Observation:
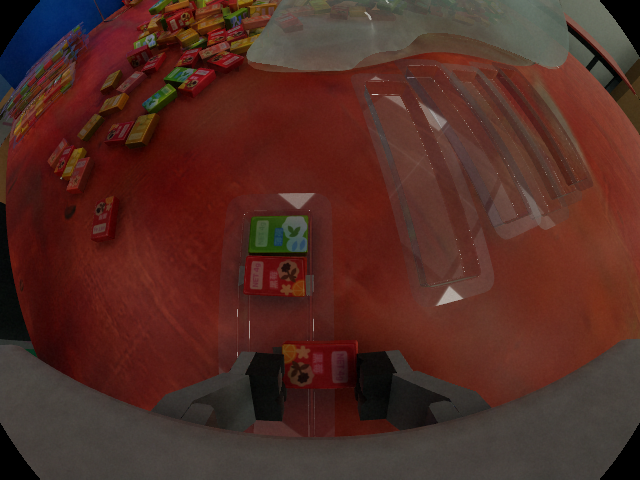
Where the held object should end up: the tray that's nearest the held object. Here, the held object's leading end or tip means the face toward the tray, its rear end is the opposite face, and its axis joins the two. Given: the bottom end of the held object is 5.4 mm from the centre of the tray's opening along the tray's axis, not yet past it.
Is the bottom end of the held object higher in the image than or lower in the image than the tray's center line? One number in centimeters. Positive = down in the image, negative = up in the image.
-0.13
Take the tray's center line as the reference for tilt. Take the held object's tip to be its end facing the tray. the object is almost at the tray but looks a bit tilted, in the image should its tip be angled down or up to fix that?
its tip should be angled down.
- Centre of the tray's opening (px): (274, 361)
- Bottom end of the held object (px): (321, 362)
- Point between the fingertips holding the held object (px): (320, 369)
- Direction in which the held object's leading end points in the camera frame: [-0.01, 0.17, 0.99]
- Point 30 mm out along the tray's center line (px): (256, 381)
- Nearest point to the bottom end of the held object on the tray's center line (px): (272, 364)
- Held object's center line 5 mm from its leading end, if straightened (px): (322, 365)
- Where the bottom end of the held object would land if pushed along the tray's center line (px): (321, 359)
